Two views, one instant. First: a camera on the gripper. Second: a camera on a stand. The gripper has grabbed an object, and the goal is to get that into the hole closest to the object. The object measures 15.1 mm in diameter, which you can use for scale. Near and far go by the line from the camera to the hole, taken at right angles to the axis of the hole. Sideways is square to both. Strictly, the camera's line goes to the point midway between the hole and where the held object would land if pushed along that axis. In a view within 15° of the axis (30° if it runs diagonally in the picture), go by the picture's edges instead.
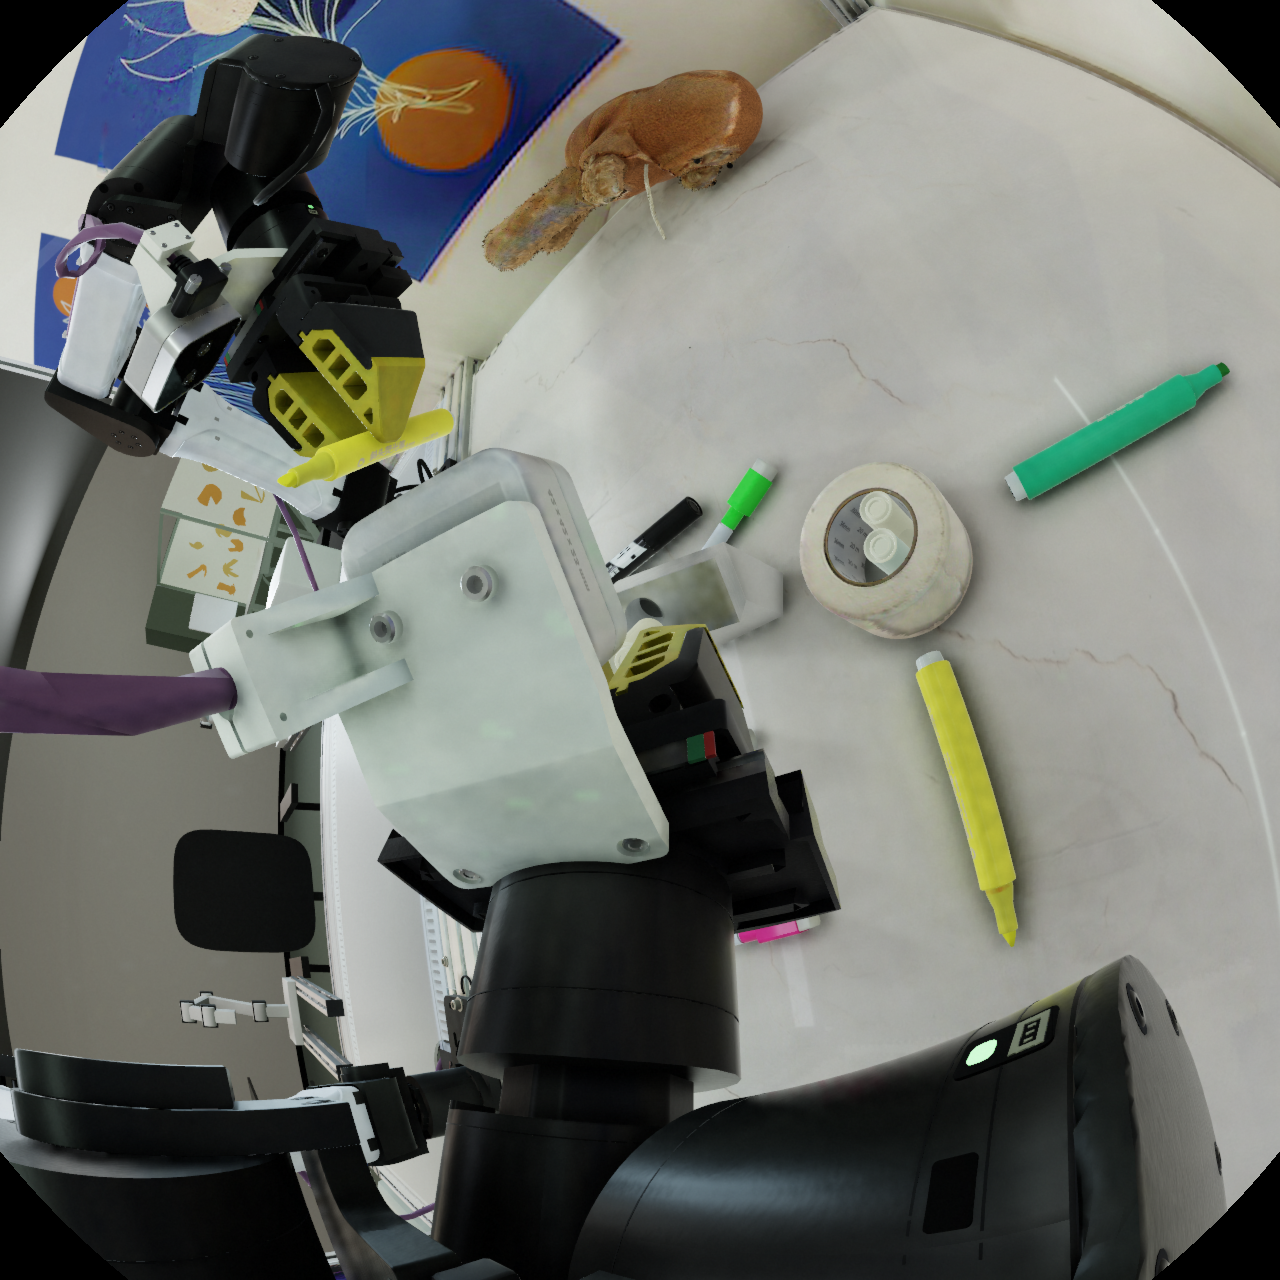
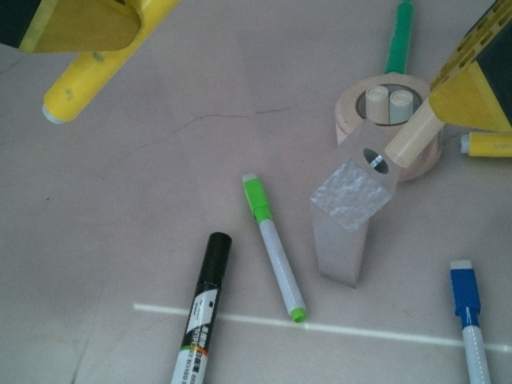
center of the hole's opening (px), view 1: (643, 617)
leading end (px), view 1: (649, 635)
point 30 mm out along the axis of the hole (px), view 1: (623, 642)
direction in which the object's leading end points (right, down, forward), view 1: [0.20, -0.23, 0.95]
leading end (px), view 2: (396, 158)
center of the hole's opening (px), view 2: (376, 161)
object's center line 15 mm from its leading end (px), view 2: (415, 136)
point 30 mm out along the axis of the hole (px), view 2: (417, 122)
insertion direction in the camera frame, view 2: [-0.57, 0.61, 0.55]
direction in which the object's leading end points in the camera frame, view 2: [-0.52, 0.72, 0.46]
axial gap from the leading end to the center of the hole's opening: 8 mm
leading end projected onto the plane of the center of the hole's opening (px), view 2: (386, 167)
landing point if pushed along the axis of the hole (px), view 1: (653, 629)
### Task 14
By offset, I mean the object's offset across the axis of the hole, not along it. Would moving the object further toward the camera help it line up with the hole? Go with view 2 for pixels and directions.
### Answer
Yes
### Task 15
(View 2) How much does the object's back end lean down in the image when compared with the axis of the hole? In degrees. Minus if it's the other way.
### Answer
-7
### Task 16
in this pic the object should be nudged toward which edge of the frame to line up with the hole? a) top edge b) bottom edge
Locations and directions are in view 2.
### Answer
a
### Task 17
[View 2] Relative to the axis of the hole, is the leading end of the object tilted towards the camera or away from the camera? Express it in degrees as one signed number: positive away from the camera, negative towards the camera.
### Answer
-5
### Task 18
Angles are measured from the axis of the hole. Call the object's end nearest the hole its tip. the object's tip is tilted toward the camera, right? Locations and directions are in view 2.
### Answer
yes
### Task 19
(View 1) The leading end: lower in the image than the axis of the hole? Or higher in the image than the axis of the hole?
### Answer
lower
